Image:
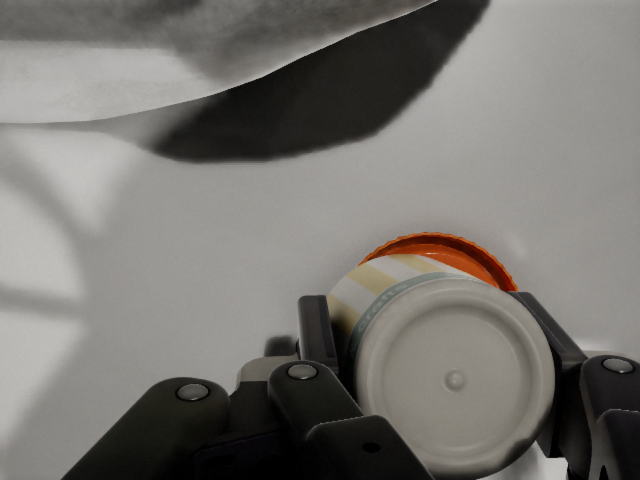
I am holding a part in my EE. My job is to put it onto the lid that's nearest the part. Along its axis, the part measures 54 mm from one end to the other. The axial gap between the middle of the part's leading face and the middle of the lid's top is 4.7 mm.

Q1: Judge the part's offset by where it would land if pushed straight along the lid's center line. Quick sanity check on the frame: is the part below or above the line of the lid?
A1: Below
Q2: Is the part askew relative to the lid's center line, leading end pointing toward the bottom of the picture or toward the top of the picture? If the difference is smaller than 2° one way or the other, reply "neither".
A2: neither
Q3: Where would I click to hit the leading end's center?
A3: [403, 343]
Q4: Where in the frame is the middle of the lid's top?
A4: [432, 329]
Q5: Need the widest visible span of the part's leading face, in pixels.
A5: 181
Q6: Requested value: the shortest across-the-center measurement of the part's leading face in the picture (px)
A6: 177
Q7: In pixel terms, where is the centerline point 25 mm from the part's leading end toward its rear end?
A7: [424, 358]
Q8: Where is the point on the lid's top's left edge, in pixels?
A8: [352, 330]
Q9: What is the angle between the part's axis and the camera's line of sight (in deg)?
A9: 12.8
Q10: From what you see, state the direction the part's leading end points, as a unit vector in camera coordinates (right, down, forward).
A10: [-0.07, 0.01, 1.00]
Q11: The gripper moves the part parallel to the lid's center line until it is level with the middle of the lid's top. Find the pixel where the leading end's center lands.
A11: [400, 341]
